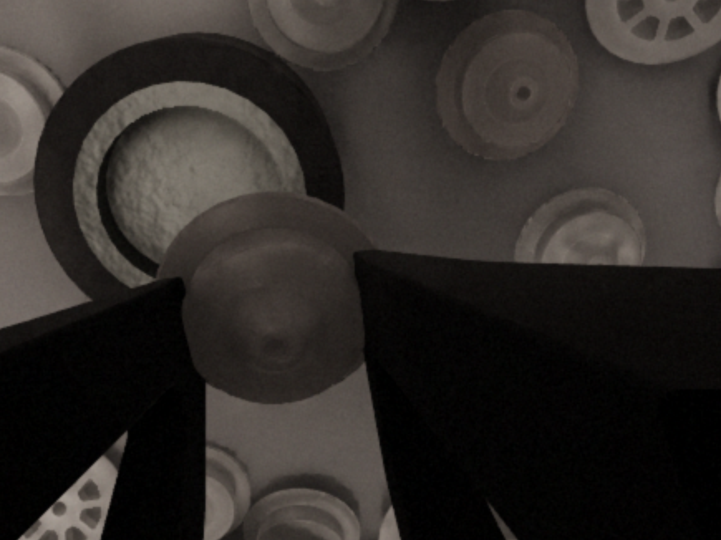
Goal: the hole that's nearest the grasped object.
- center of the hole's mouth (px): (190, 200)
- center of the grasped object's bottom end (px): (274, 299)
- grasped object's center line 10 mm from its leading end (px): (275, 341)
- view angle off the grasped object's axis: 28 deg
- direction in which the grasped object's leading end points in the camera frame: [-0.07, -0.45, 0.89]
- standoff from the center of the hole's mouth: 36.9 mm
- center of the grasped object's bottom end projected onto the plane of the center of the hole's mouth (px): (278, 216)

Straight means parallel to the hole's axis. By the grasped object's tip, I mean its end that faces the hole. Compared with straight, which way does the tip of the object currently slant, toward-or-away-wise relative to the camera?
Toward the camera

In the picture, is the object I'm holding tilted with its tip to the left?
Yes

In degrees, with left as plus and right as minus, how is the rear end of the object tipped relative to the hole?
-3°
